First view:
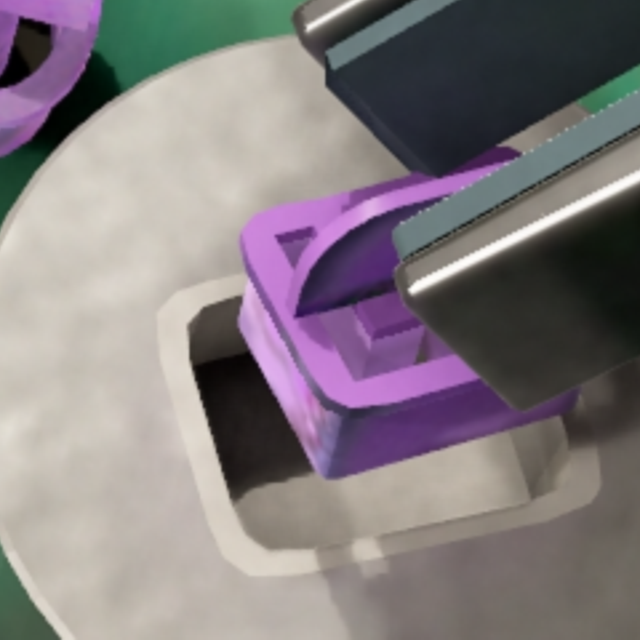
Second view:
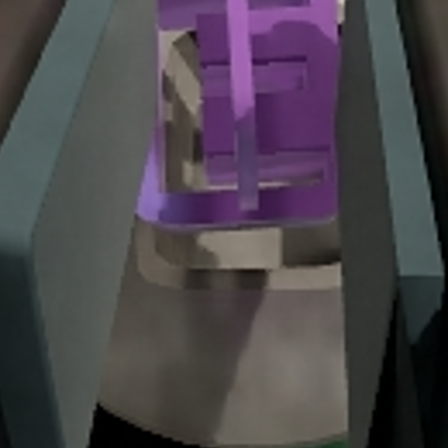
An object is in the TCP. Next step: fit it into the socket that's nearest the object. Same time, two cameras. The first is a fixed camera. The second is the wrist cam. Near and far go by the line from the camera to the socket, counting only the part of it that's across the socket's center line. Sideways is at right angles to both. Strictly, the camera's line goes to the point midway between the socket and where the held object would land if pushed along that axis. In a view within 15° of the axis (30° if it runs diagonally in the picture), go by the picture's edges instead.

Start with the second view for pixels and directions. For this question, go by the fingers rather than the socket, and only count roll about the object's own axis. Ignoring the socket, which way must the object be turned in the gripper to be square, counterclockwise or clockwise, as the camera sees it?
It must be turned clockwise in the gripper.
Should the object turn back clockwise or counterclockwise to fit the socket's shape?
clockwise
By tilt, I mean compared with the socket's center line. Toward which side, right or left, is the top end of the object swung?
right
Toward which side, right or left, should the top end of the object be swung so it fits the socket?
left
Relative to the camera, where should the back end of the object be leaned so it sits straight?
Away from the camera
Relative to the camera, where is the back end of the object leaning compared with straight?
Toward the camera
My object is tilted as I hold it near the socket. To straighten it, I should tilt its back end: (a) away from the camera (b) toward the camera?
a
